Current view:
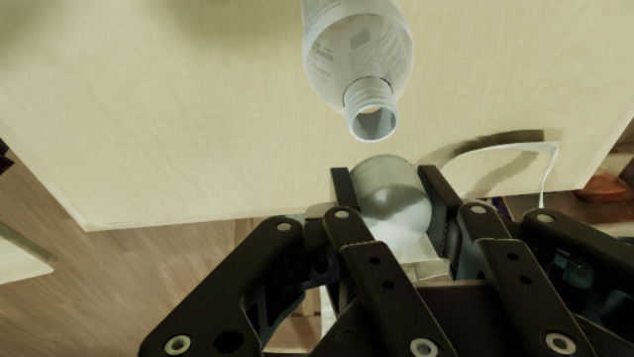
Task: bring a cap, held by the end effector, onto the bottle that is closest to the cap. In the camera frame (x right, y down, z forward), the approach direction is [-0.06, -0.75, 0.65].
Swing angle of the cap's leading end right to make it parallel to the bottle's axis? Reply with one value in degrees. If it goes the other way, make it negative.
+4
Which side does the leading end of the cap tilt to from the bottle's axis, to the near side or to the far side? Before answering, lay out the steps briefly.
If it were straight, the cap would be seen about 52° from end-on
It's seen about 34° from end-on
Its tail end leans 52 - 34 = 18° to the near side, so its leading end points to the far side
Final answer: far side
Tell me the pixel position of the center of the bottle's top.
(373, 124)
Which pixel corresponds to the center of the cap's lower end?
(381, 186)
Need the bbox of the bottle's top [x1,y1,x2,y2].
[348, 103, 399, 142]
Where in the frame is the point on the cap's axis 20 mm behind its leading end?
(391, 214)
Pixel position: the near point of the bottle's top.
(369, 104)
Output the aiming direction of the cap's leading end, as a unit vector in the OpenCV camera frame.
[-0.05, -0.52, 0.85]
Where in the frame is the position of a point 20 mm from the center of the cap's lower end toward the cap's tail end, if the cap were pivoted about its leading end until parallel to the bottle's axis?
(390, 225)
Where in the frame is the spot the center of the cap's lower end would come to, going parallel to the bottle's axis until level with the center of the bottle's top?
(367, 125)
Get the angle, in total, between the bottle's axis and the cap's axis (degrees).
18°
